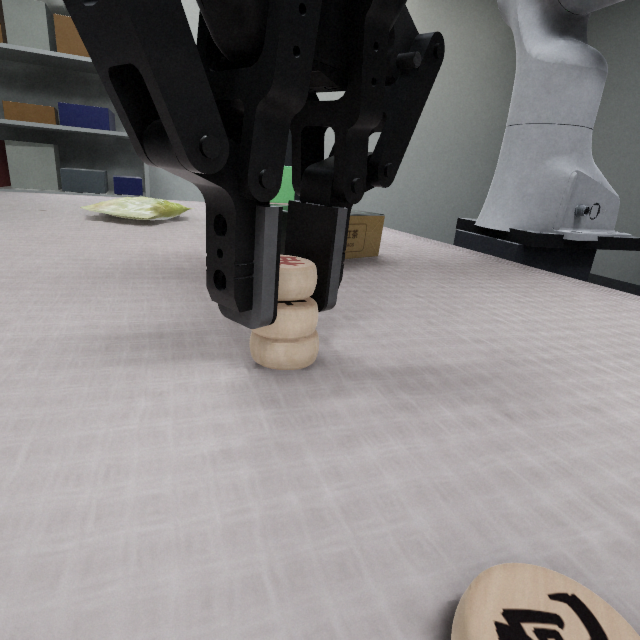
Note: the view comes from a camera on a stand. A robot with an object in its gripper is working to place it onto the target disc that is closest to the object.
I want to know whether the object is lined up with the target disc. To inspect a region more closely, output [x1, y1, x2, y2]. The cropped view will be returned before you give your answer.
[180, 210, 340, 370]
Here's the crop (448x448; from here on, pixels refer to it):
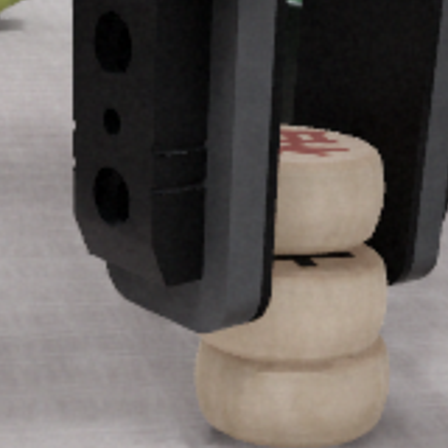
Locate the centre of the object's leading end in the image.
(280, 228)
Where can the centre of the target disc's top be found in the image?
(290, 249)
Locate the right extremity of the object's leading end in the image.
(374, 235)
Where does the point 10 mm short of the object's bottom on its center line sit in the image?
(285, 148)
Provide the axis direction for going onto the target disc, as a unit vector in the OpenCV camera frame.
[-0.08, 0.94, 0.32]
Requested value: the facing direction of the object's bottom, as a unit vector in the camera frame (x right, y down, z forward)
[-0.09, 0.94, 0.34]
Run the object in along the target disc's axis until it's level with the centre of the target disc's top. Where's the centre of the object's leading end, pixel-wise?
(279, 244)
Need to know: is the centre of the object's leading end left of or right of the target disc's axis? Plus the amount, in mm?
1 mm left
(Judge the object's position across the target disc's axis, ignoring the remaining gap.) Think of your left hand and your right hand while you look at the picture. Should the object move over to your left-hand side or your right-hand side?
It should move over to the right-hand side.
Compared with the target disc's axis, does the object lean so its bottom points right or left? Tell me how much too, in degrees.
0.6° left
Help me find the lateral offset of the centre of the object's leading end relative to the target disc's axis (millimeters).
2
